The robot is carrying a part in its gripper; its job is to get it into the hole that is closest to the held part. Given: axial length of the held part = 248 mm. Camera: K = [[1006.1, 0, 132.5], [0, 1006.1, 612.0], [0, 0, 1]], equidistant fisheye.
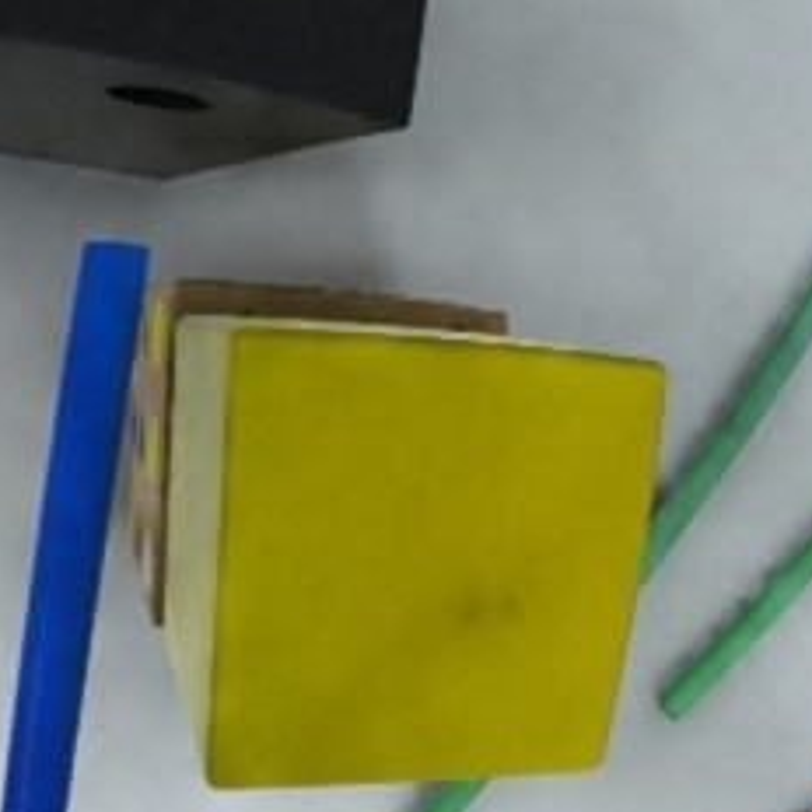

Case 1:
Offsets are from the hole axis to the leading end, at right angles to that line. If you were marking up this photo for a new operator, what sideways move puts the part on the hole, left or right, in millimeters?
Right, 2.2 mm

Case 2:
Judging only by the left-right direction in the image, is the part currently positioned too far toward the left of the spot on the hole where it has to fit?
Yes

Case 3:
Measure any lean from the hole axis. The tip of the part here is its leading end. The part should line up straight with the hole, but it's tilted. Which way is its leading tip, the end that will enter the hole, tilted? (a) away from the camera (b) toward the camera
a
